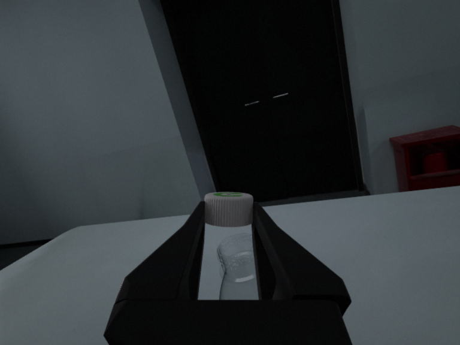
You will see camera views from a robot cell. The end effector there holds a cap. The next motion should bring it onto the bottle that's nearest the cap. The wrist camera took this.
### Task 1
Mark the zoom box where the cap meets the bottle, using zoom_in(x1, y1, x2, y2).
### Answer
zoom_in(170, 170, 280, 280)
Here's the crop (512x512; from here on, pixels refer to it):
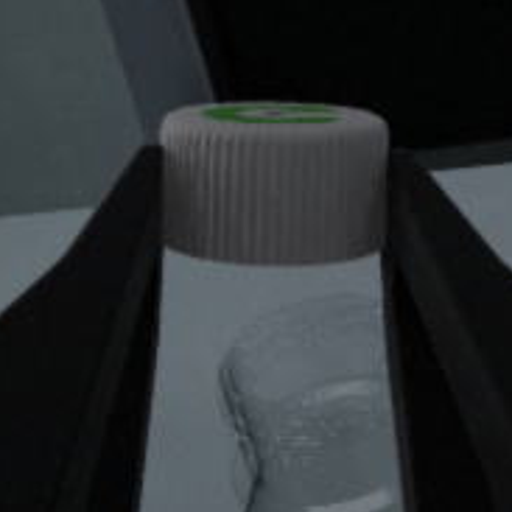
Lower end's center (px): (272, 237)
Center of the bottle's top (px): (311, 345)
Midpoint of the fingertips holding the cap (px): (274, 181)
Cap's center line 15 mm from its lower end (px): (275, 128)
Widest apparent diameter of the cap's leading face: 230 px
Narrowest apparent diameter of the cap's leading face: 54 px
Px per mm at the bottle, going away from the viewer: 3.8
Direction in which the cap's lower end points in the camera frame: [-0.02, 1.00, 0.03]
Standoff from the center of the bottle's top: 17.6 mm
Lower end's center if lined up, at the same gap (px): (279, 235)

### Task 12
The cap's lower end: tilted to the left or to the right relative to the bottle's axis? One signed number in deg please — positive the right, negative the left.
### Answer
-17

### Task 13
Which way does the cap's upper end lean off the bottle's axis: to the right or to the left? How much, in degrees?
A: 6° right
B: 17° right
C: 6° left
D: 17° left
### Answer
B

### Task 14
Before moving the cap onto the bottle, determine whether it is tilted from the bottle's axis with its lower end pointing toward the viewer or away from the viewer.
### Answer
Toward

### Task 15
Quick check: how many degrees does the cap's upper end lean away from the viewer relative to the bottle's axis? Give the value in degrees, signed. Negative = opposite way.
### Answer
11

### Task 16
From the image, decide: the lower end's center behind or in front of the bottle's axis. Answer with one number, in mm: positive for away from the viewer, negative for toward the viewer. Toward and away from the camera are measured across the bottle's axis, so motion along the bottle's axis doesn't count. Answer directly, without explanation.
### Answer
0.2
